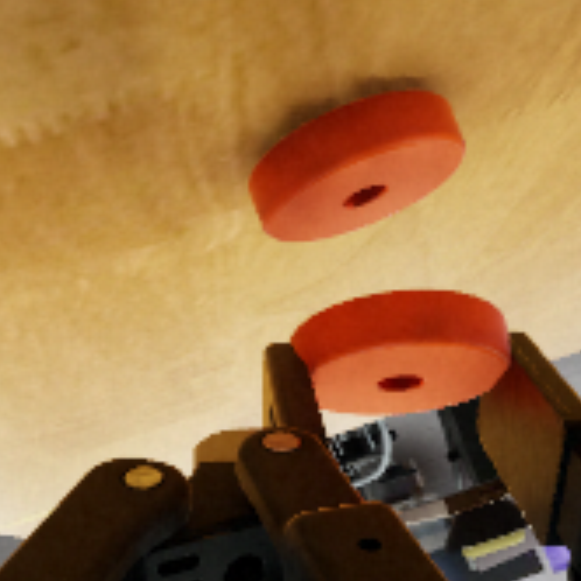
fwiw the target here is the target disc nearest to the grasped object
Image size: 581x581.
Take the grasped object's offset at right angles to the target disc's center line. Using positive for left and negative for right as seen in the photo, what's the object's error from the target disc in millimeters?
+3.5 mm
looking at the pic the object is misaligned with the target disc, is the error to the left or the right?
to the left
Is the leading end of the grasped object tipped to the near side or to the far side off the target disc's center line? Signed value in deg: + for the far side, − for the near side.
13
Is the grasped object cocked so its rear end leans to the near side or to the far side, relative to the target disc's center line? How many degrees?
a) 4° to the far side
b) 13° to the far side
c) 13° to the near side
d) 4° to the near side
c
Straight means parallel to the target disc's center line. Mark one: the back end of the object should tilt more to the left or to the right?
right
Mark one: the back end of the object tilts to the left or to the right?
left
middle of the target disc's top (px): (365, 196)
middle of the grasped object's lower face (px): (395, 332)
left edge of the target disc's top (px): (266, 238)
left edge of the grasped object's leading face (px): (291, 349)
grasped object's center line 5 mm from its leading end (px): (397, 359)
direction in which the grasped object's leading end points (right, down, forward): [-0.05, -0.96, 0.29]
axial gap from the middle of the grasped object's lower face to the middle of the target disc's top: 23.9 mm
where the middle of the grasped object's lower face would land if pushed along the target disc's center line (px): (348, 209)
